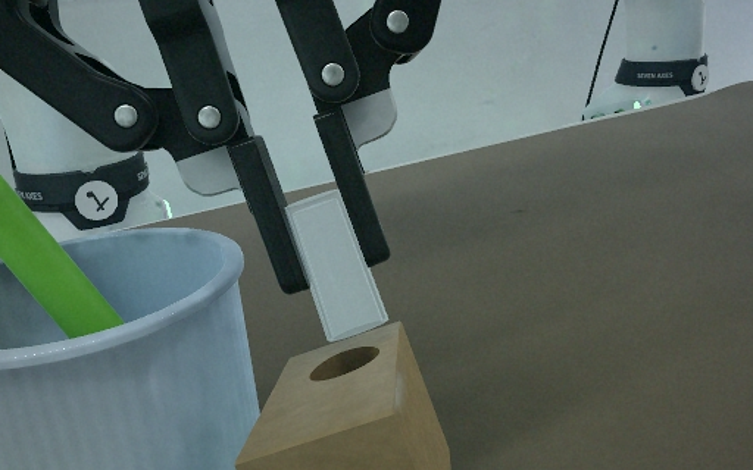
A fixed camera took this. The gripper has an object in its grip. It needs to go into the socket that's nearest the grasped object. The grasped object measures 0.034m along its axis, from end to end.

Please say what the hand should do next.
Tilt the object's rear end 8° toward the viewer, pivoting on its leading end. Move the object 6.0 mm to the left and 7.0 mm toward the viewer. Then push it straight in.
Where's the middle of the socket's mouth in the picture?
(344, 362)
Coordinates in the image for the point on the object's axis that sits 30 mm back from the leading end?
(317, 215)
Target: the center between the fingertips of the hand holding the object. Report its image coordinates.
(337, 269)
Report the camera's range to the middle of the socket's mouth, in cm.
16.9 cm
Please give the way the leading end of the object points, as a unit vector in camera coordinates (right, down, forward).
[0.33, 0.94, 0.00]
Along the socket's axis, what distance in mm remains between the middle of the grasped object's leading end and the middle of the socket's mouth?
4.3 mm
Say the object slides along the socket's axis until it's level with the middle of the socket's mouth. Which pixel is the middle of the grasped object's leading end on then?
(364, 345)
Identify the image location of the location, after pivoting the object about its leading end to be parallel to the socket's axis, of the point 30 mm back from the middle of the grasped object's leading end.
(314, 216)
